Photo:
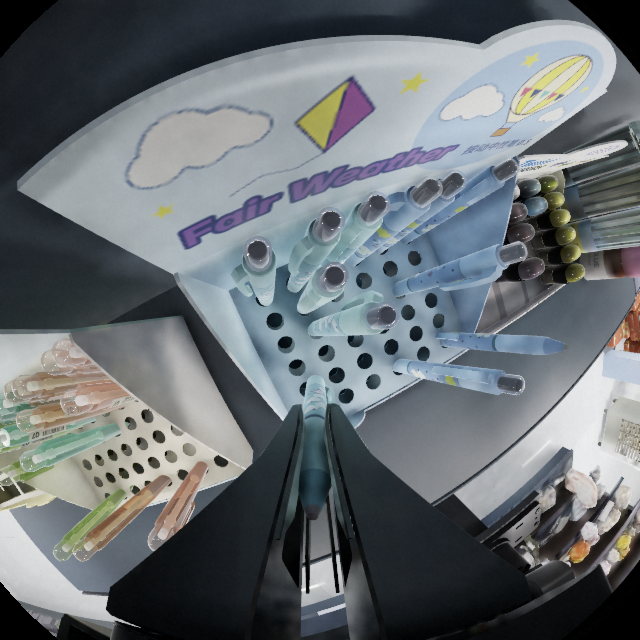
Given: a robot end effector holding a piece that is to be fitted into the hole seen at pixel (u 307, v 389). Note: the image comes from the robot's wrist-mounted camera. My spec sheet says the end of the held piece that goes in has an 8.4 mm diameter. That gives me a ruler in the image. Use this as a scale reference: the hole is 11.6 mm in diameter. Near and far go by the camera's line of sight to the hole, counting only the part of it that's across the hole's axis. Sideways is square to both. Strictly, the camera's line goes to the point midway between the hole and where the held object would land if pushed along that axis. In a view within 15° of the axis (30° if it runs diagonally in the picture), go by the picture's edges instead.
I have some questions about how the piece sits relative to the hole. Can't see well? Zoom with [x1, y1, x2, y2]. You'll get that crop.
[260, 340, 360, 440]
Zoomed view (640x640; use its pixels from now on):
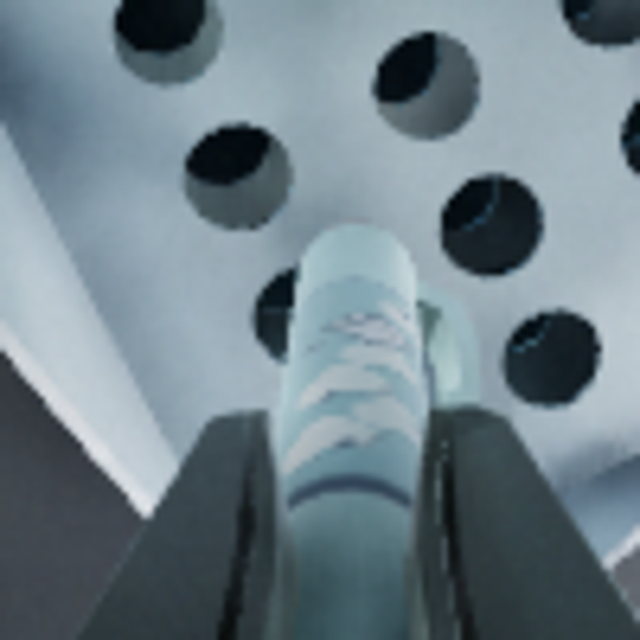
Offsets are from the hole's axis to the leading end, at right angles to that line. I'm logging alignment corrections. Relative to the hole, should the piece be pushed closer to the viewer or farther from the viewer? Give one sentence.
It should be pushed farther from the viewer.
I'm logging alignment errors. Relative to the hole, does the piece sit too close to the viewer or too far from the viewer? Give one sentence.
It sits too close to the viewer.
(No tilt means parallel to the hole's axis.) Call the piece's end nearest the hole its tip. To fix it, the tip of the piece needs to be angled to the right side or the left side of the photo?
It needs to be angled to the left side.
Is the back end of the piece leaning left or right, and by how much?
Left, 6°
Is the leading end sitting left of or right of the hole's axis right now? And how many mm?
8 mm right
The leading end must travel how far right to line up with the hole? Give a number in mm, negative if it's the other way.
-8
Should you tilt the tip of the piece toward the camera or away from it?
toward
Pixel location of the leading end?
(357, 252)
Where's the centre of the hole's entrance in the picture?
(306, 317)
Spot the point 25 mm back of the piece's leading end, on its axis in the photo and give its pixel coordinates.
(355, 308)
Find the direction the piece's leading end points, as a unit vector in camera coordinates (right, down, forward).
[-0.01, 0.00, 1.00]
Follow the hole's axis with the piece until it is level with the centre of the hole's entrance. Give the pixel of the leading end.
(354, 248)
